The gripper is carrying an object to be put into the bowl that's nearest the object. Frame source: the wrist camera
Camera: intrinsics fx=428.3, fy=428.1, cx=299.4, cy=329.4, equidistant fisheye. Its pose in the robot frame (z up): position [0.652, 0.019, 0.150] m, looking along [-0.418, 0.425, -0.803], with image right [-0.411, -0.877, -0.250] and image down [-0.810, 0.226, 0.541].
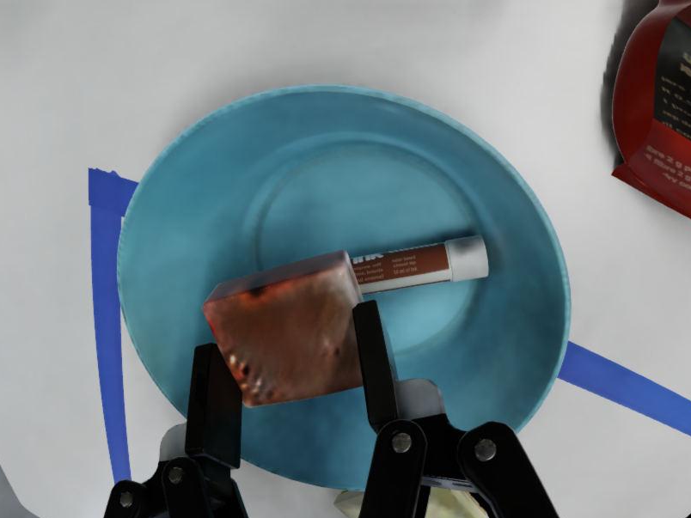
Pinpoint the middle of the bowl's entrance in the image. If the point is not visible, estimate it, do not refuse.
[325, 343]

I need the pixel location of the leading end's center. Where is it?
[294, 322]

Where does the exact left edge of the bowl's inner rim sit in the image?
[122, 258]

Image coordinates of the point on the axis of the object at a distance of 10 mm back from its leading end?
[289, 339]

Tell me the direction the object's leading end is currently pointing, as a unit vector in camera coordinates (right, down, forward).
[0.15, -0.56, 0.81]

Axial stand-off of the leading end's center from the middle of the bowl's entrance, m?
0.0063 m

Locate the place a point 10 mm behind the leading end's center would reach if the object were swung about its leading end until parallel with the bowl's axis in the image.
[286, 339]

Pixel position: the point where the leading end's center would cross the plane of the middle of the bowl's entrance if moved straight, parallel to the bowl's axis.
[299, 313]

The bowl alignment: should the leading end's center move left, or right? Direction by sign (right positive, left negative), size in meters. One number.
0.0129

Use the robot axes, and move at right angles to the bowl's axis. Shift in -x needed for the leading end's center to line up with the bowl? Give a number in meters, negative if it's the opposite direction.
0.0146

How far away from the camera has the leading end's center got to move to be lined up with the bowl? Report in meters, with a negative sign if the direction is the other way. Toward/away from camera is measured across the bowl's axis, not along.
0.0080

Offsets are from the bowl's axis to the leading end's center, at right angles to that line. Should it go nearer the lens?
No

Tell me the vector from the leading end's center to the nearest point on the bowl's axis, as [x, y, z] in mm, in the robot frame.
[-14.6, -4.0, 0.0]
